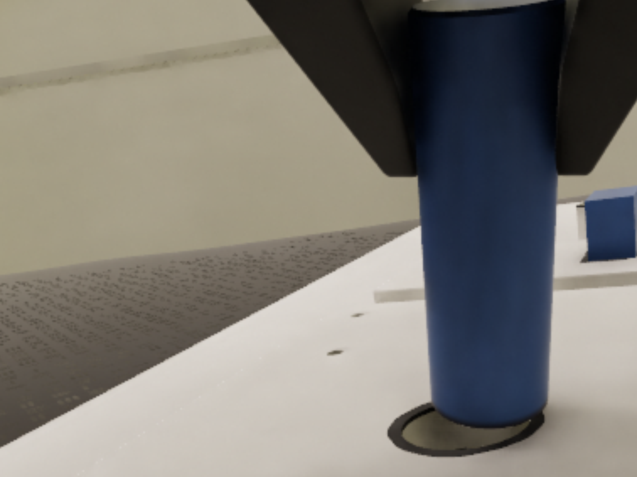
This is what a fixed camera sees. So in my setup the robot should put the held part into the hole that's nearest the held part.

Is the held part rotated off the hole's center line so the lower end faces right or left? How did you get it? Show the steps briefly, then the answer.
Lower end at [488, 398]
30 mm back along its center line: [487, 181]
If it were straight, that would be at [463, 173]
The difference has a component of 21.0 px right
At about 8.43 px/mm, that's 21.0 / 8.43 = 2.5 mm
Its upper end leans asin(2.5 / 30) = 5° that way, so its lower end points left
=> left
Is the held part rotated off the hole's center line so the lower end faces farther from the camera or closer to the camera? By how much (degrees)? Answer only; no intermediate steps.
13 deg farther
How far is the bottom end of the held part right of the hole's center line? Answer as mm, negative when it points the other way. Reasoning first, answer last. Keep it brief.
Lower end at [488, 398], hole at [465, 422]
Gap along the axis ≈ 3.3 mm
Pushed straight in, it lands at [491, 420]
Its miss has a component of 26.6 px right
Scale that way ≈ 7.19 px/mm
Offset = 26.6 / 7.19 = 3.7 mm
=> 3.7
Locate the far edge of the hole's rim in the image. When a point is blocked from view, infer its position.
[463, 399]
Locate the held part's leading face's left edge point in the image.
[430, 401]
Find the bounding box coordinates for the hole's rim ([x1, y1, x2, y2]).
[400, 398, 530, 450]
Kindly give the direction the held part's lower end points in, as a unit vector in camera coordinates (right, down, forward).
[0.09, 0.83, 0.55]
